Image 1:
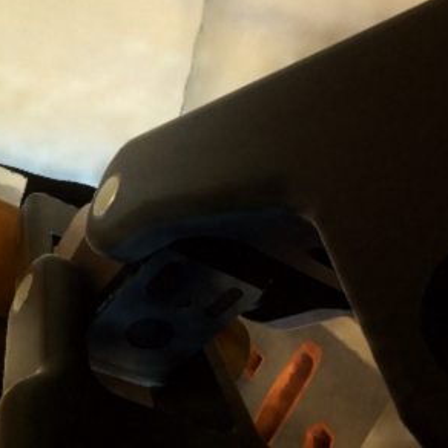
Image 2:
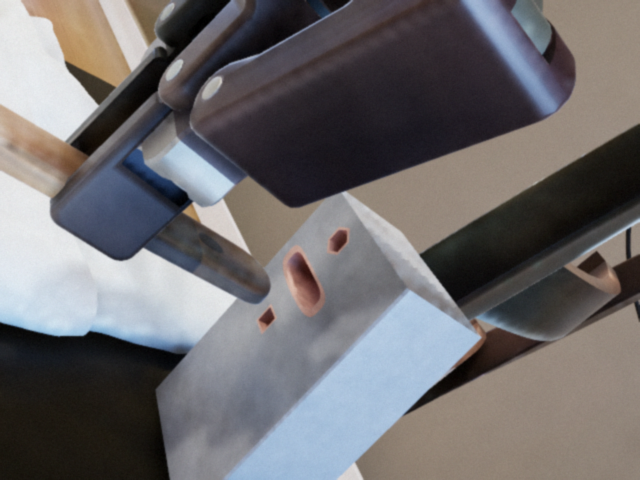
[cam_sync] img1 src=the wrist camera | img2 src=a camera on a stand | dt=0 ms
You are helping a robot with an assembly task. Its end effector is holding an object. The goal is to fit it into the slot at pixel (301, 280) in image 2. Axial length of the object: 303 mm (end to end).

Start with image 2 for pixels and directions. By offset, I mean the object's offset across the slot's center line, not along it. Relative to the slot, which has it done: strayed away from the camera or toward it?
away
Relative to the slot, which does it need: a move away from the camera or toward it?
toward
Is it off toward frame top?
No
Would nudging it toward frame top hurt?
No
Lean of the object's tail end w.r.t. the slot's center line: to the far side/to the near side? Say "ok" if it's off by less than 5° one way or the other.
ok
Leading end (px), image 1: [235, 368]
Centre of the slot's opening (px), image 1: [281, 399]
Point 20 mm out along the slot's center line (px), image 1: [209, 367]
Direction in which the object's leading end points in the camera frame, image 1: [0.84, 0.46, 0.27]
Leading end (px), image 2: [261, 285]
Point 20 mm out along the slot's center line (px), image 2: [248, 248]
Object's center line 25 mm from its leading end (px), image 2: [188, 244]
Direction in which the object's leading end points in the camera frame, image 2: [0.70, 0.45, 0.55]
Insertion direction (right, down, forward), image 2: [0.70, 0.46, 0.55]
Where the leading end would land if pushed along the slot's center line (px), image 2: [285, 299]
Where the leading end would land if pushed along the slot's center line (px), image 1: [266, 382]
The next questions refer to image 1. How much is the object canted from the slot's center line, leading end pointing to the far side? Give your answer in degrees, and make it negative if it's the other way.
0
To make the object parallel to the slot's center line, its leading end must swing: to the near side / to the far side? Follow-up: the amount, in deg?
0°
